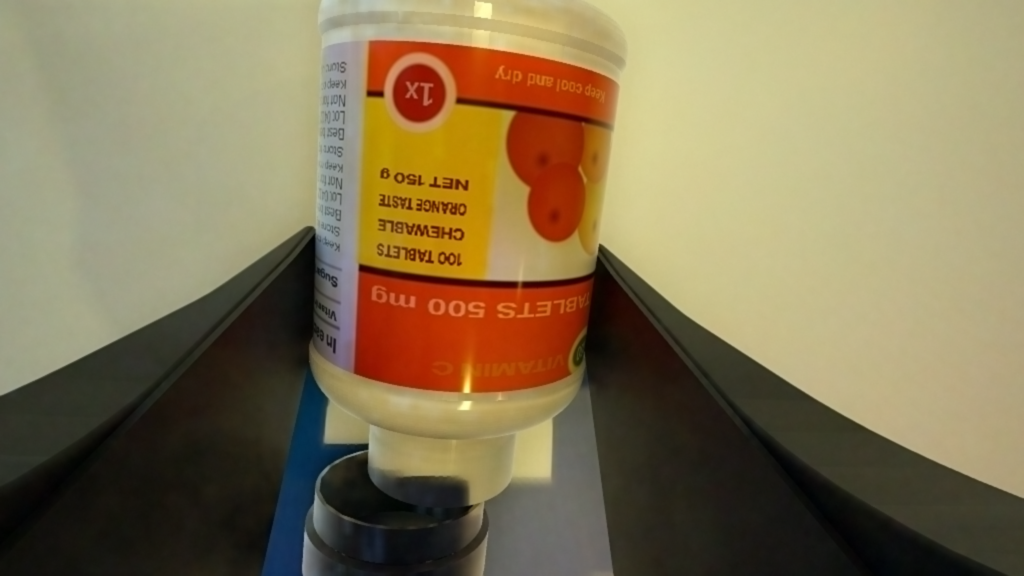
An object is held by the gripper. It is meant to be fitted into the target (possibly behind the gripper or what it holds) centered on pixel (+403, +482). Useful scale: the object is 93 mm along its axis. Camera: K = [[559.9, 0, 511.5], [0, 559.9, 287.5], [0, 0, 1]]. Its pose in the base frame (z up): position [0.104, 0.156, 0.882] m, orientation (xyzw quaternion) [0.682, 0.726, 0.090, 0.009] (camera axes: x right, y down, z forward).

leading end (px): (441, 465)
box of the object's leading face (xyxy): [368, 431, 512, 508]
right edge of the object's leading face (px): (512, 467)
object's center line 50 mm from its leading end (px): (460, 243)
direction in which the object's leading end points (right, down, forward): [-0.10, 0.97, 0.21]
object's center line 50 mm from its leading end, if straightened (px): (463, 241)
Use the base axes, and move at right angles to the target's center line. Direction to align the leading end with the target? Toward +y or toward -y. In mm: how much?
-y, 8.0 mm
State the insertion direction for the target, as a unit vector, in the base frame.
[1.00, -0.04, 0.00]
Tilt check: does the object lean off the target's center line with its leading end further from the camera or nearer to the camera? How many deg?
further, 5°
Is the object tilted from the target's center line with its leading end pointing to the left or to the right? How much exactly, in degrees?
right, 1°
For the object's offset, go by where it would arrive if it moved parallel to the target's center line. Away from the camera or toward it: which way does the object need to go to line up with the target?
toward
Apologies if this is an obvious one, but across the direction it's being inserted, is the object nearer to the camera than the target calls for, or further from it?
further
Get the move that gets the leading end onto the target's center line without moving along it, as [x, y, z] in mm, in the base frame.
[-0.3, -8.0, 1.8]
